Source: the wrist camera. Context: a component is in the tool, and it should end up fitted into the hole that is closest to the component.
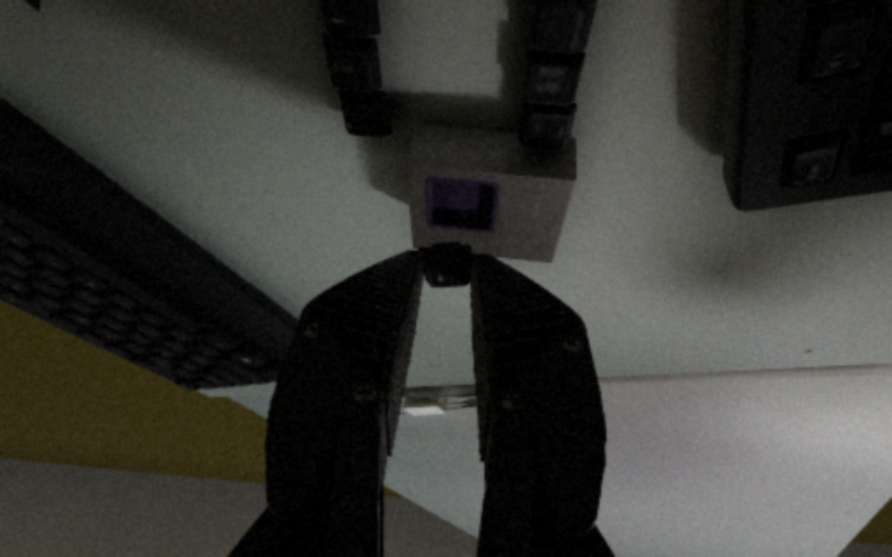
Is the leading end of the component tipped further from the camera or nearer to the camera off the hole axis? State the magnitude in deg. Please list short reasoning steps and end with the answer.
Leading end at [447, 252]
10 mm back along its center line: [447, 273]
If it were straight, that would be at [443, 274]
The difference has a component of 1.4 px nearer to the camera
At about 1.72 px/mm, that's 1.4 / 1.72 = 0.8 mm
Its tail end leans asin(0.8 / 10) = 5° that way, so its leading end points further from the camera
=> Further, 5°

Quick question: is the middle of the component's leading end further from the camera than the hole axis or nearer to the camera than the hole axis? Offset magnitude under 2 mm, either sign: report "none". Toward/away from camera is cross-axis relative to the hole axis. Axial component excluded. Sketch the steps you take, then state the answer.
Leading end at [447, 252], hole at [461, 206]
Gap along the axis ≈ 22.3 mm
Pushed straight in, it lands at [456, 207]
Its miss has a component of 1.6 px further from the camera
Scale that way ≈ 1.85 px/mm
Offset = 1.6 / 1.85 = 0.9 mm
=> none

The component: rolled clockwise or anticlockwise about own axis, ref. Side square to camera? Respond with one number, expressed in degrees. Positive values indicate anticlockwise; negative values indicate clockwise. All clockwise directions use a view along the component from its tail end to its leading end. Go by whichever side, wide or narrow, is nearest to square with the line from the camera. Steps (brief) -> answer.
Across its leading end, its midline runs from [433, 253] to [462, 251]
Square to the camera, that would run from [433, 251] to [462, 252]
So it's rolled about 9° anticlockwise
=> 9

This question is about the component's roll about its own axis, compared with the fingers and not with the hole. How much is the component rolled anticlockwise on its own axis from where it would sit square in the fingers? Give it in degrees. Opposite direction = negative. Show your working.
Across its leading end, its midline runs from [433, 253] to [462, 251]
Square in the fingers, that would run from [433, 251] to [462, 252]
So it's rolled about 9° anticlockwise
=> 9

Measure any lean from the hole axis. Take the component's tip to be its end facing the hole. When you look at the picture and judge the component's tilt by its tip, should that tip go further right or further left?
The tip should go further right.

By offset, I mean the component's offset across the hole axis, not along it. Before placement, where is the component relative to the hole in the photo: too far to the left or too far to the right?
It's too far to the left.

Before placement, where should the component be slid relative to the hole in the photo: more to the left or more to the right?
It should be slid more to the right.
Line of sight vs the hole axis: 46°
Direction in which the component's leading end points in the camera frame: [0.03, -0.77, 0.64]
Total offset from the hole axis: 2.0 mm
